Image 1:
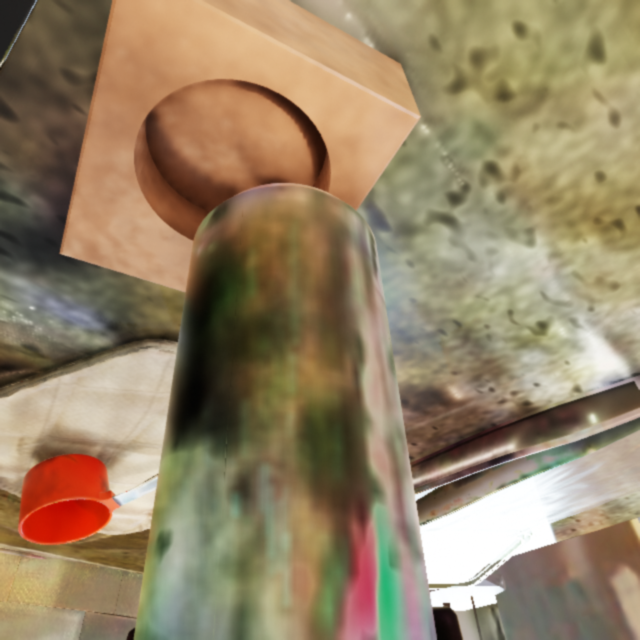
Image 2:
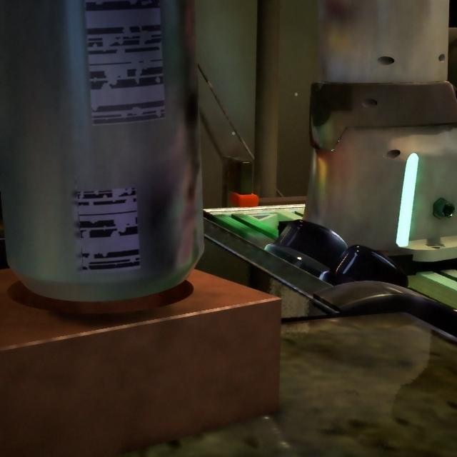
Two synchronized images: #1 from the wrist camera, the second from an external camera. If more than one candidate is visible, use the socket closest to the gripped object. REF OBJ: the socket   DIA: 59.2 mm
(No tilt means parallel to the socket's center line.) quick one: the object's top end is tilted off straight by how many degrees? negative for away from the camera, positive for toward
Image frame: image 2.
+4°

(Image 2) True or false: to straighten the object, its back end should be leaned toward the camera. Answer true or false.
false

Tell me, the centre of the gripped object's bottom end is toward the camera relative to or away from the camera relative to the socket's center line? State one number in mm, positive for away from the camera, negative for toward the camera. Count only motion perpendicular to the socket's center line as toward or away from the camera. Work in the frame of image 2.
-23.7

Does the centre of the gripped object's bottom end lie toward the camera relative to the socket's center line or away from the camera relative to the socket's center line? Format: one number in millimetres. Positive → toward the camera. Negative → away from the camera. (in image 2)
23.7

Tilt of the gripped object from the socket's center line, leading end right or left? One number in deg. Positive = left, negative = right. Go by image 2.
-3

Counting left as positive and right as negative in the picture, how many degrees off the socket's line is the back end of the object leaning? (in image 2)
3°

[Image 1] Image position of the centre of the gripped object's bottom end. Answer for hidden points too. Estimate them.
x=285, y=244

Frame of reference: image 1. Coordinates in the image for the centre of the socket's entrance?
x=234, y=177

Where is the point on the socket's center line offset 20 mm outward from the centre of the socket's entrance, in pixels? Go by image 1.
x=230, y=216

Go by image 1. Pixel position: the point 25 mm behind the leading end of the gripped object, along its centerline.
x=285, y=304

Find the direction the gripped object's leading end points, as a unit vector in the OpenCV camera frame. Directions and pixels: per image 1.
[-0.04, -0.80, 0.60]

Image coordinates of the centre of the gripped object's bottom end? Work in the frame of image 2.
x=108, y=274

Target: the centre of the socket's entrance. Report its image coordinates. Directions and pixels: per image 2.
x=101, y=288

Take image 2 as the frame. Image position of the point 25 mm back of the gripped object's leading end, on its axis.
x=102, y=192

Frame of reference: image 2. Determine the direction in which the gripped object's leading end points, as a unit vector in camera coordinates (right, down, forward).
[0.03, 0.97, 0.26]

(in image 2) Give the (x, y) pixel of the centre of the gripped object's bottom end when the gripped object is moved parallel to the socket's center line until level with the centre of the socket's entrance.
x=108, y=307

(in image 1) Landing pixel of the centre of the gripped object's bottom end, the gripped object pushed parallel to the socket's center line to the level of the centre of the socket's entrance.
x=285, y=224
